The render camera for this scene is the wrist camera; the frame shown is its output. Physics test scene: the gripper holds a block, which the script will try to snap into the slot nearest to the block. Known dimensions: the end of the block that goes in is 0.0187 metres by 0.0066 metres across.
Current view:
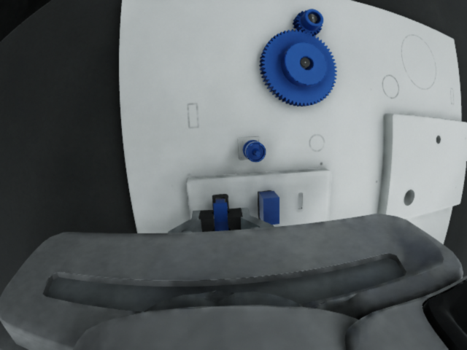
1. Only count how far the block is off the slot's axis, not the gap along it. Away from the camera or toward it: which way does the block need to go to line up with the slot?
away
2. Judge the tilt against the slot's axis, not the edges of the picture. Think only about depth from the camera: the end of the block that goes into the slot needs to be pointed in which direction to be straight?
Away from the camera
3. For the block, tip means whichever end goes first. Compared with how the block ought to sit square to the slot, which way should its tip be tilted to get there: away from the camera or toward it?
Away from the camera
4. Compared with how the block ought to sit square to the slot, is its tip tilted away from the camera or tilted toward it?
Toward it
